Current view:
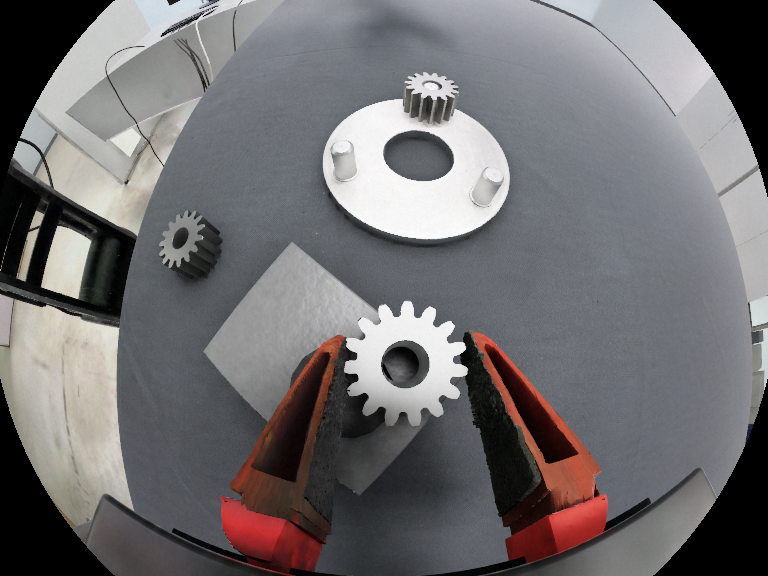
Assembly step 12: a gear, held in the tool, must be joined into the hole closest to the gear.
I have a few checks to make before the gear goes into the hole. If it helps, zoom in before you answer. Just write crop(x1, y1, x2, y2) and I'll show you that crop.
crop(210, 150, 580, 520)
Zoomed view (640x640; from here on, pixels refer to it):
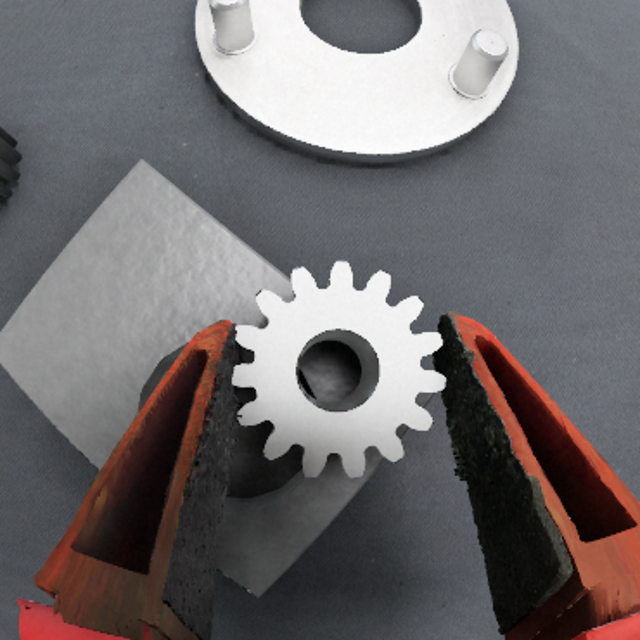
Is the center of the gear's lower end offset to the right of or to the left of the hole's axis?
Right
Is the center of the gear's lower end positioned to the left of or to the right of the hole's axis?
Right
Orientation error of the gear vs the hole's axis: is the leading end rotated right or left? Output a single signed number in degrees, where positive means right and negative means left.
0.2
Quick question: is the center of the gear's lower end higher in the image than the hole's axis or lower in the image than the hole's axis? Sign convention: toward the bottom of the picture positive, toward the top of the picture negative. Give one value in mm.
-14.3
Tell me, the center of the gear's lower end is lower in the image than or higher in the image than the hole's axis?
Higher
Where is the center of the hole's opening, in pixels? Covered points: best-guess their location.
(226, 427)
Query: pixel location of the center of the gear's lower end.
(329, 371)
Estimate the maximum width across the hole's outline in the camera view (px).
187
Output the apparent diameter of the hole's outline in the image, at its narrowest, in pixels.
177
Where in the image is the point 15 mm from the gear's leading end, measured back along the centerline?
(334, 370)
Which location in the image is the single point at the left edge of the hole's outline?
(136, 421)
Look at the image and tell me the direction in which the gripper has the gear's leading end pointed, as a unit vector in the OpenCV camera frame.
[0.00, 0.28, 0.96]
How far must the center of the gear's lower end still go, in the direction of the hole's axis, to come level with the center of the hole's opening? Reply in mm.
Hard to tell from nearly end-on: about 0 to 4 mm. A look from the side would settle it.
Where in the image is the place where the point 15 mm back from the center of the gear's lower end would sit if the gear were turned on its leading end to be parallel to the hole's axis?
(334, 373)
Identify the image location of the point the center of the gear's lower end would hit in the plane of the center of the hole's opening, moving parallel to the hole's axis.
(329, 370)
